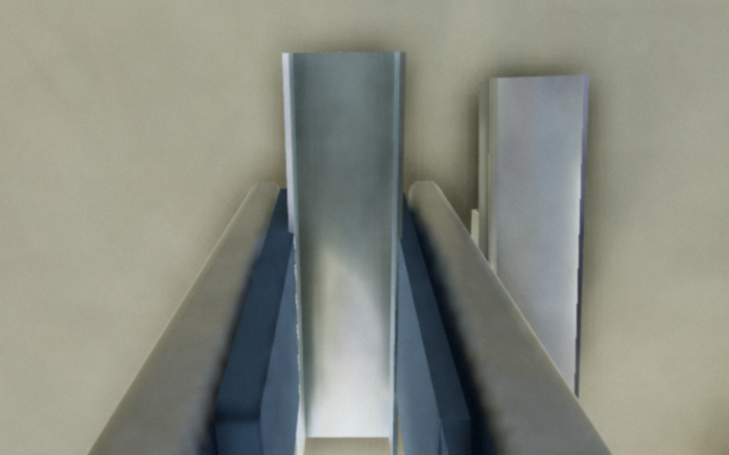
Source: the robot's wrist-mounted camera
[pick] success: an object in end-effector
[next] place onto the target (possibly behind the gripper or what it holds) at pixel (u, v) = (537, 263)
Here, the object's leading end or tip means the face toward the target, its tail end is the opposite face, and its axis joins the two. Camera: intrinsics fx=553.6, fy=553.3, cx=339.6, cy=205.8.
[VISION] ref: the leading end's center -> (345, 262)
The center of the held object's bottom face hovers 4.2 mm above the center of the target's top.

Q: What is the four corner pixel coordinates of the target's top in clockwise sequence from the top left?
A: (489, 76), (593, 72), (581, 434), (487, 437)
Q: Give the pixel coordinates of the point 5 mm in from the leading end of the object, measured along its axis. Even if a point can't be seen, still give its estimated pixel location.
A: (345, 278)
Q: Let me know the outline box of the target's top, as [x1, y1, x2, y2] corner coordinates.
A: [487, 72, 593, 437]
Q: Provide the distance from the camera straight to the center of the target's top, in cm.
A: 7.8 cm
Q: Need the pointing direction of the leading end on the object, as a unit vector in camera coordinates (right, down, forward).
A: [0.00, -0.27, 0.96]
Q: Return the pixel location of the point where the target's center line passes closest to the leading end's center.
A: (549, 272)
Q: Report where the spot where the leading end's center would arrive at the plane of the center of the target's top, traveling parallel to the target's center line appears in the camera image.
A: (345, 254)
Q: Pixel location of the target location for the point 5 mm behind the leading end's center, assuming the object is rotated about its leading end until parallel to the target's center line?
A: (345, 272)
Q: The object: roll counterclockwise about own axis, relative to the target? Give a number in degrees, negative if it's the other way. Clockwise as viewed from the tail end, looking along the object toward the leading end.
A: -1.3
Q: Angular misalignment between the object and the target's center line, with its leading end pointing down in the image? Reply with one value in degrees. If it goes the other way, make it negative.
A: -7.5
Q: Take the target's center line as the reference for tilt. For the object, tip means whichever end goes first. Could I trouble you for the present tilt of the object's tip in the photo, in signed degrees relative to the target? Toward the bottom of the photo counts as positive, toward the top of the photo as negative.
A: -7.5°
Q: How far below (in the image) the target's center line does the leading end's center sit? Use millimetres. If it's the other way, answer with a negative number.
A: -1.2
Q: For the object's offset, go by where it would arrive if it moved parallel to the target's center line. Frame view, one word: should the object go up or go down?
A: down
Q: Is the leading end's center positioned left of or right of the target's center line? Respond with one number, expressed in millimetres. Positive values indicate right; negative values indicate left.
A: -25.4
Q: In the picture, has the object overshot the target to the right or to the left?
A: It has overshot to the left.
